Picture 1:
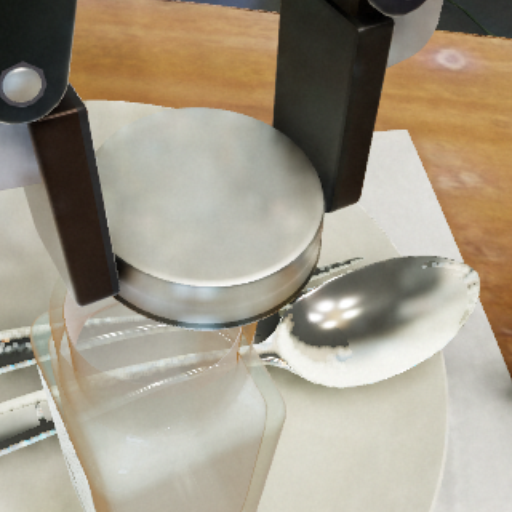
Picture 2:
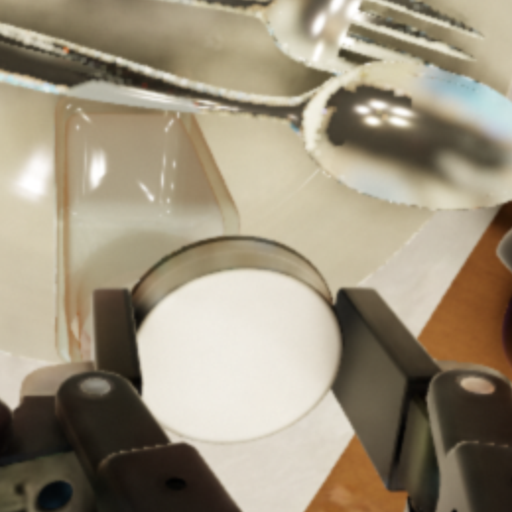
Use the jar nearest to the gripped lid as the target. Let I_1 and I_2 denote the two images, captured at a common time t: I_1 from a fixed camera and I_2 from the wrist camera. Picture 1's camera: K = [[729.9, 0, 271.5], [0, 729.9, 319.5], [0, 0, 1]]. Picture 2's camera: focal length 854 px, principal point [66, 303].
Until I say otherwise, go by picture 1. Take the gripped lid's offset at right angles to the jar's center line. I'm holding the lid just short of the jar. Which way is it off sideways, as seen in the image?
Right.
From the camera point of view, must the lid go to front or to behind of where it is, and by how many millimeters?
To front, 12 mm
